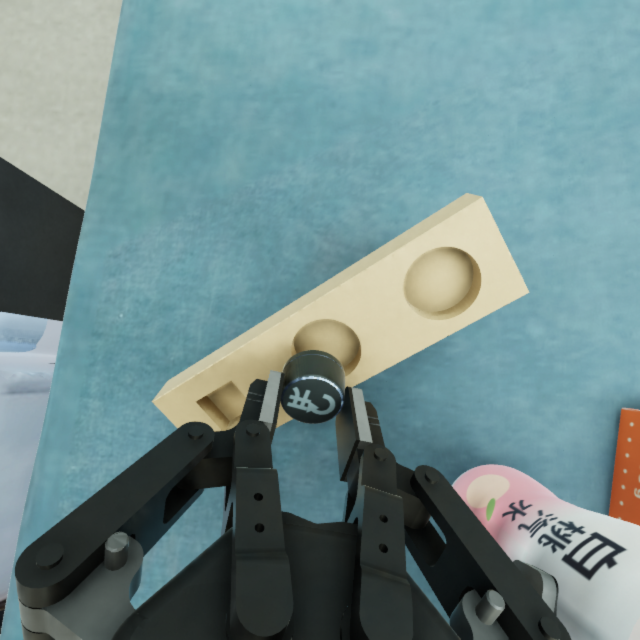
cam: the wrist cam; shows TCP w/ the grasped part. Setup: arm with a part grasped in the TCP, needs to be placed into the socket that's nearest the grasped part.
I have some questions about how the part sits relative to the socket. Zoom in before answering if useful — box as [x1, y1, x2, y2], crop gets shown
[240, 250, 420, 430]
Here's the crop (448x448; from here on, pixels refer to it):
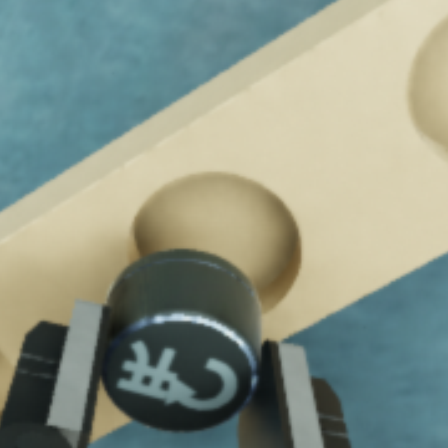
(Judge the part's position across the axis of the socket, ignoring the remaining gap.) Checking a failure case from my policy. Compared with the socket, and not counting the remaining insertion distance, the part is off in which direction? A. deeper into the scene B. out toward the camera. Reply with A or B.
A
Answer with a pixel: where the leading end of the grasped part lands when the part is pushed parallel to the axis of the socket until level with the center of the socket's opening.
[187, 276]
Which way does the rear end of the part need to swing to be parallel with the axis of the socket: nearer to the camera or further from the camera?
nearer
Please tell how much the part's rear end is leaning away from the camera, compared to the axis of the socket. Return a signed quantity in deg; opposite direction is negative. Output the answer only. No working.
7
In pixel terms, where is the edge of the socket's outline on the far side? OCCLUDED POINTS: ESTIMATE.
[207, 327]
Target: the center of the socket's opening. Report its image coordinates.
[214, 252]
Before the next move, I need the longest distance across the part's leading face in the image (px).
155 px
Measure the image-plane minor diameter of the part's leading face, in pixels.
123 px
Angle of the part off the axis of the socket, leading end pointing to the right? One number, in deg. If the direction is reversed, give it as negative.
-2
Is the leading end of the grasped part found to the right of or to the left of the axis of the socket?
left
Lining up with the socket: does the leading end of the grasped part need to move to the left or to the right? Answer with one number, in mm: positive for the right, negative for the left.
5.2
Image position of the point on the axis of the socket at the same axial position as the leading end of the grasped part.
[212, 286]
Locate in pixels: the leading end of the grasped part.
[183, 311]
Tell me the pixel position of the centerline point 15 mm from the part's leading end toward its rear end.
[180, 363]
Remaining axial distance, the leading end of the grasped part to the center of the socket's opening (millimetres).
14.2 mm
